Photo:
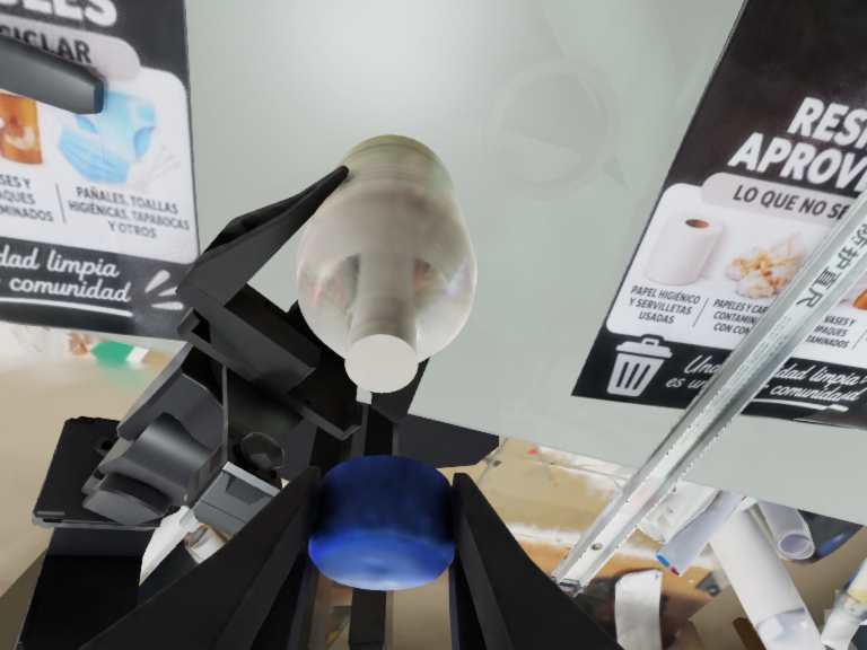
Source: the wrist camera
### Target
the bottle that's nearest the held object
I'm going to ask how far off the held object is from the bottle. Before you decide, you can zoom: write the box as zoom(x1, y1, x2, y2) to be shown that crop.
zoom(220, 170, 700, 650)
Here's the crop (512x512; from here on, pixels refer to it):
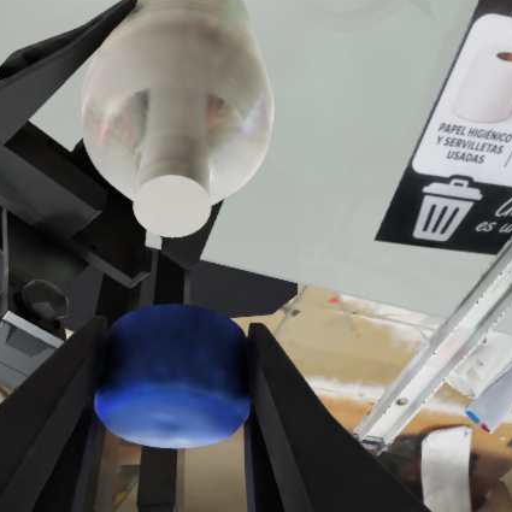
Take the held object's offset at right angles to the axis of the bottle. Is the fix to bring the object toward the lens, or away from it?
Away from the lens, 10.6 mm.
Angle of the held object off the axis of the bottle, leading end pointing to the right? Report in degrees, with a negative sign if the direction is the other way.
1
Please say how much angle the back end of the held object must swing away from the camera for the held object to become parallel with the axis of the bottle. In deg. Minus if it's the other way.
-9
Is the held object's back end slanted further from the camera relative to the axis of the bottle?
Yes
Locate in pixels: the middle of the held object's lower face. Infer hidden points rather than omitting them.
(177, 343)
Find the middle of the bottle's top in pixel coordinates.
(172, 207)
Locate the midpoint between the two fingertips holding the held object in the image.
(177, 342)
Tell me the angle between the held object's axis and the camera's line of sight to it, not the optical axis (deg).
60
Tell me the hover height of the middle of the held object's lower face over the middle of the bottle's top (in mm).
59.6
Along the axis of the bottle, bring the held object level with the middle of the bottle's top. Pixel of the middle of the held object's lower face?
(184, 179)
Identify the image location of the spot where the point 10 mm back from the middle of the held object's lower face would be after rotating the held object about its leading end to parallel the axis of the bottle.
(175, 388)
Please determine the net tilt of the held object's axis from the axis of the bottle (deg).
9
